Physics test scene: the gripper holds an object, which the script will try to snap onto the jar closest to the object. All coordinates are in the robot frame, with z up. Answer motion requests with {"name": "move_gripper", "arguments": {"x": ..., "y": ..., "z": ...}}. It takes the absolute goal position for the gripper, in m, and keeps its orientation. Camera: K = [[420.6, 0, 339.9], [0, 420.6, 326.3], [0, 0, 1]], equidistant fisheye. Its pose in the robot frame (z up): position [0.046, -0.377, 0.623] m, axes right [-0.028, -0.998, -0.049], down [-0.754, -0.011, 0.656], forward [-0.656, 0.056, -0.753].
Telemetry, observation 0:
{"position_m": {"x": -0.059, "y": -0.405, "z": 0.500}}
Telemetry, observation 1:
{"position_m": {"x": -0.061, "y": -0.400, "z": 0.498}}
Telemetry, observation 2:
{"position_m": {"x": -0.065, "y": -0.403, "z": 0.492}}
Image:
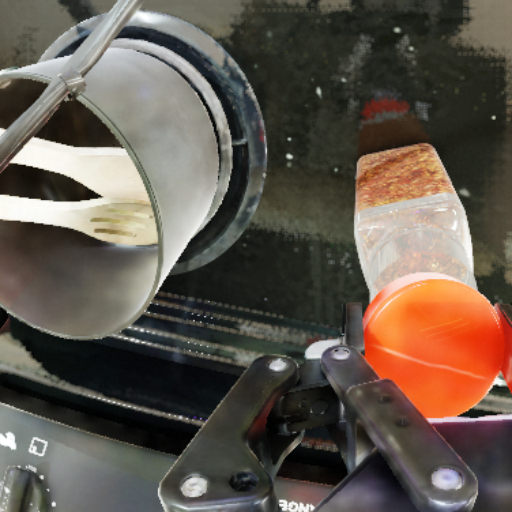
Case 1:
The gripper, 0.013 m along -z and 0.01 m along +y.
{"name": "move_gripper", "arguments": {"x": -0.065, "y": -0.393, "z": 0.479}}
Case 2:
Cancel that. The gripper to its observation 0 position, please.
{"name": "move_gripper", "arguments": {"x": -0.059, "y": -0.405, "z": 0.500}}
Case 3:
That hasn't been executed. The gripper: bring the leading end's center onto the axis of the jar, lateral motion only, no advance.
{"name": "move_gripper", "arguments": {"x": -0.064, "y": -0.405, "z": 0.492}}
